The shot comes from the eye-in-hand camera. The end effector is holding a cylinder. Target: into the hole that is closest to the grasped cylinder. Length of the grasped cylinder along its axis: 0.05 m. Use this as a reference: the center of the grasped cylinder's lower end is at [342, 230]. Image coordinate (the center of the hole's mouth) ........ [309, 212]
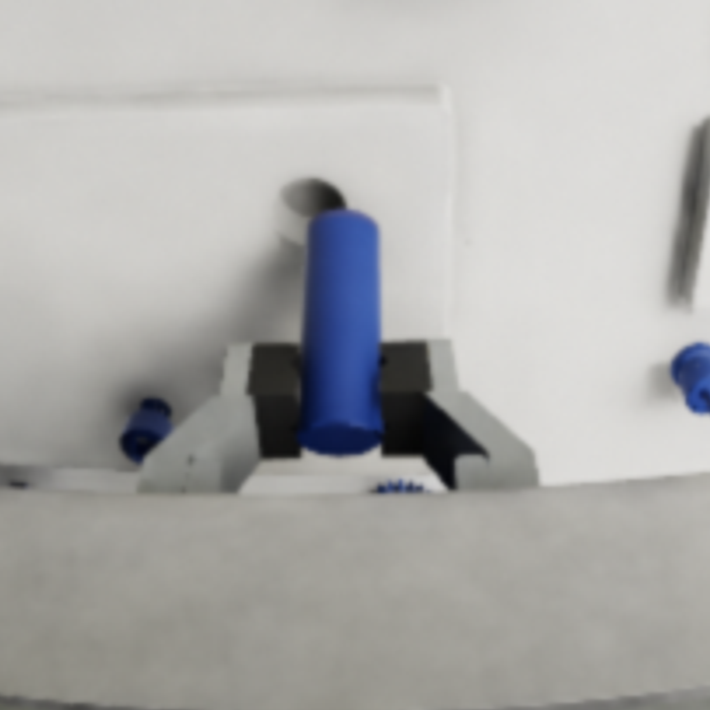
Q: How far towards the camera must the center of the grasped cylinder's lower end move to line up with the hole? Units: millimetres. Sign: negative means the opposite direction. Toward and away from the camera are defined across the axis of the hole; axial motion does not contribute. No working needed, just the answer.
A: 0
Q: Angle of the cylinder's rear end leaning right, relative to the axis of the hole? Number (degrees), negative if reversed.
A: +2.8
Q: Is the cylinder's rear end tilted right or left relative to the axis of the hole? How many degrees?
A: 2.8 deg right
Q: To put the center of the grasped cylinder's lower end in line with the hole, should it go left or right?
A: Left
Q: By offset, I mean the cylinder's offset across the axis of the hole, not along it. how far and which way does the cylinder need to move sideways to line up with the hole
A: 8 mm left
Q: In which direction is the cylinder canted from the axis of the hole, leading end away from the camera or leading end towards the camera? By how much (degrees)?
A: 24.8 deg towards
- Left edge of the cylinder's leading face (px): [305, 228]
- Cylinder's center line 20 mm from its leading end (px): [341, 308]
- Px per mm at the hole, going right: 4.4
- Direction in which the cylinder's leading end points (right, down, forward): [0.03, -0.79, 0.61]
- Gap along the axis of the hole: 7 mm
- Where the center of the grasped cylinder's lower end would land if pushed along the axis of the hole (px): [343, 215]
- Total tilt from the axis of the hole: 25.0 deg
